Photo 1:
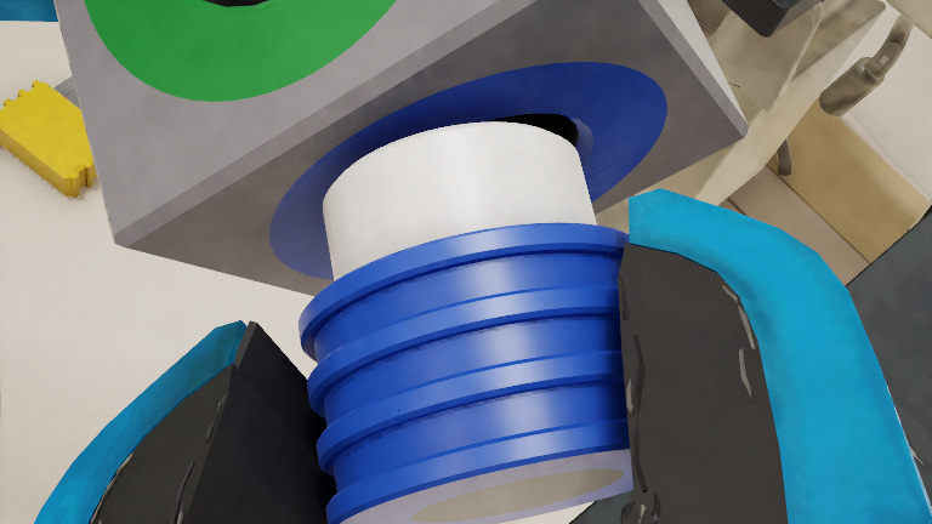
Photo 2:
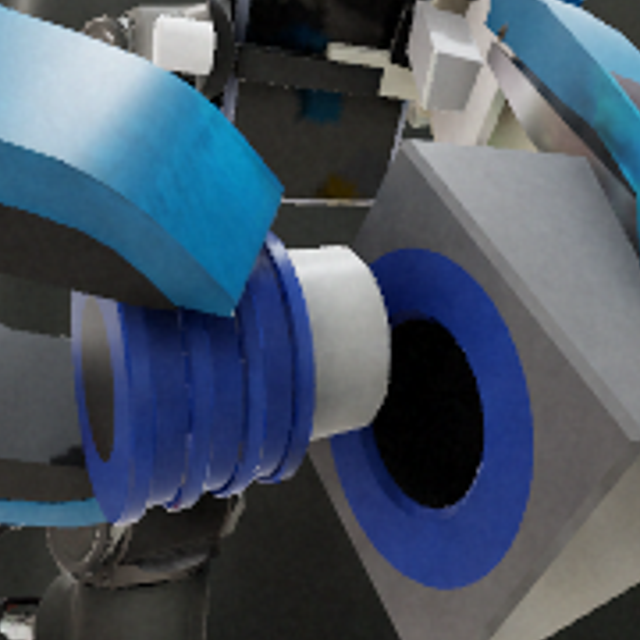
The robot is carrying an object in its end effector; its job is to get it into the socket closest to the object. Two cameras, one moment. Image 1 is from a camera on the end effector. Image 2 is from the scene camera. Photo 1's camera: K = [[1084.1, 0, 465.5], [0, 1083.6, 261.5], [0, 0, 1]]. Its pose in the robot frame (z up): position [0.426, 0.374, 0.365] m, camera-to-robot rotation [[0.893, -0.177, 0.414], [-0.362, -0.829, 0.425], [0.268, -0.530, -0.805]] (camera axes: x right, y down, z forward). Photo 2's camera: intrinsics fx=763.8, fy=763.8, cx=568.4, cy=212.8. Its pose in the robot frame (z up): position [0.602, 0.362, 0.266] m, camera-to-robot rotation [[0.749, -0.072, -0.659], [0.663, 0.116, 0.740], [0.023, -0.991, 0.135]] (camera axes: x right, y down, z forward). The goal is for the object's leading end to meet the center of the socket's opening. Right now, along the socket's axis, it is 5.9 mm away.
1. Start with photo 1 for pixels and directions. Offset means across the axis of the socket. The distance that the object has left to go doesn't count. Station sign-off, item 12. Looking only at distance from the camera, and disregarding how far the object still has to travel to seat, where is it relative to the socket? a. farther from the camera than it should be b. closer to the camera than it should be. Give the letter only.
b
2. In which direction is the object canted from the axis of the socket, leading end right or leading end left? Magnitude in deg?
right, 8°
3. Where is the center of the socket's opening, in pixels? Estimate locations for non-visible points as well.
(472, 186)
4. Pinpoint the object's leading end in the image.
(450, 183)
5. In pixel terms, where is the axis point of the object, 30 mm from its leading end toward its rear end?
(501, 418)
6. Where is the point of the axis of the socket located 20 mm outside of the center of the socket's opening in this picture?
(521, 314)
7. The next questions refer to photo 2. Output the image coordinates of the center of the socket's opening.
(414, 414)
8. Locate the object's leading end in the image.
(349, 335)
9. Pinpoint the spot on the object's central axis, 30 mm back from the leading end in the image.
(165, 366)
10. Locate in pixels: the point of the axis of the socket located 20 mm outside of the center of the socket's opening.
(309, 438)
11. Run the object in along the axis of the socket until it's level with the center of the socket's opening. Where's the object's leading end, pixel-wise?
(378, 332)
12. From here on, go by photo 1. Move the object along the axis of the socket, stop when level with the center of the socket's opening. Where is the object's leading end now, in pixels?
(435, 142)
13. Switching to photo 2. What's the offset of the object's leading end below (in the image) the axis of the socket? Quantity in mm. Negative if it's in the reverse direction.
-15
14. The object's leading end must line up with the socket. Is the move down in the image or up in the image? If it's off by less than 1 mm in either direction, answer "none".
down
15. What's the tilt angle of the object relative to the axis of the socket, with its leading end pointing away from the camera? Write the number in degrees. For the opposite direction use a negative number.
-8
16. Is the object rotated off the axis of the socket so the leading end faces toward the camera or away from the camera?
toward
